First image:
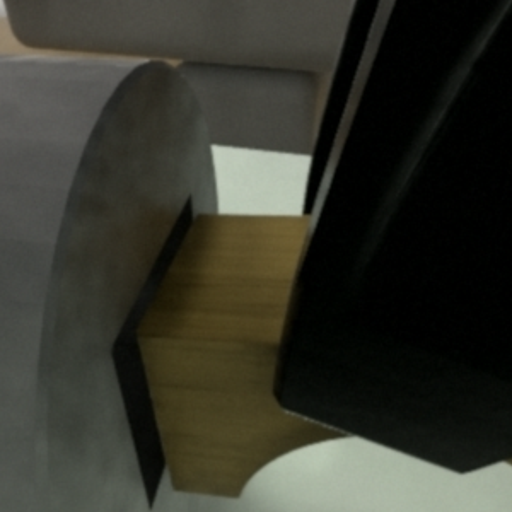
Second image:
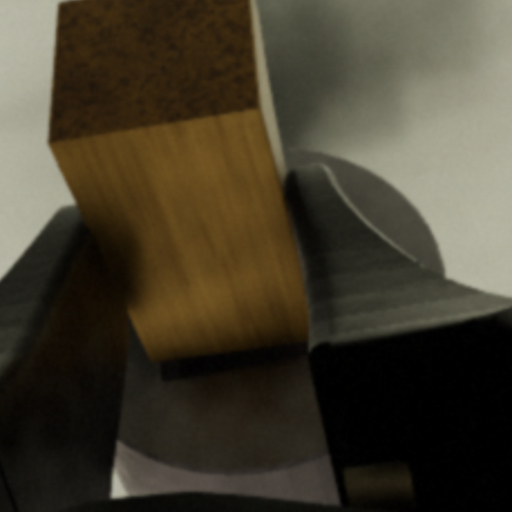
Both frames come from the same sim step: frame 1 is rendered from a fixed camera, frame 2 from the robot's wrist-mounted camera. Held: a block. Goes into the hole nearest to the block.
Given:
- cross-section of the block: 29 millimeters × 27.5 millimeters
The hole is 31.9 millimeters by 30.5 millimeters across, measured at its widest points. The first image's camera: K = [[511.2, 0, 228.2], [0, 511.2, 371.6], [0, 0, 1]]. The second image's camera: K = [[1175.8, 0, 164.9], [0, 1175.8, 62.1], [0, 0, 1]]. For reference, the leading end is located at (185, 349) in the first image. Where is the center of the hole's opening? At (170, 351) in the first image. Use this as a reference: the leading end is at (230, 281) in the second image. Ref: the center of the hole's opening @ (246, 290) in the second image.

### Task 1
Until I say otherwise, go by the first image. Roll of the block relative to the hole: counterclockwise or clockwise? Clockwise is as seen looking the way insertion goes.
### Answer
Clockwise
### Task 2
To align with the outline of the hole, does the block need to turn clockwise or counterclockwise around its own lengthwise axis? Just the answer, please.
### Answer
Counterclockwise
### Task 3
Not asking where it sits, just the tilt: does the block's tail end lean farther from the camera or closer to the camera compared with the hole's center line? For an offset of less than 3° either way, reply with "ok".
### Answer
ok
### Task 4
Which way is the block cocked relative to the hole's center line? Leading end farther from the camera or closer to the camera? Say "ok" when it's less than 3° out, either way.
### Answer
ok
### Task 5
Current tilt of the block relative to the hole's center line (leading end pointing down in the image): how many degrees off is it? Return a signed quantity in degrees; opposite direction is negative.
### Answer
3
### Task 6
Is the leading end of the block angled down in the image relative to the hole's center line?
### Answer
Yes
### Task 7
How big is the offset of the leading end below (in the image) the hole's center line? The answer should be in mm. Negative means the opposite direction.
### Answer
-0.6
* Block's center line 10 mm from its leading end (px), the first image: (255, 354)
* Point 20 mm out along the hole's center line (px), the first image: (319, 370)
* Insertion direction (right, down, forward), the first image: [-0.98, -0.12, 0.14]
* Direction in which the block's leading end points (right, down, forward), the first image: [-0.98, -0.08, 0.18]
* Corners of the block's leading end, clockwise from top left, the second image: (149, 228), (305, 205), (321, 339), (149, 362)
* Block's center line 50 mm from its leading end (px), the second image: (164, 91)
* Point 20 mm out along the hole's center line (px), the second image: (224, 216)
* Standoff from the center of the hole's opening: 1.3 mm
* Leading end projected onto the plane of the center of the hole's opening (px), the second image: (231, 285)
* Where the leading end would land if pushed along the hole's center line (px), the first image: (176, 348)
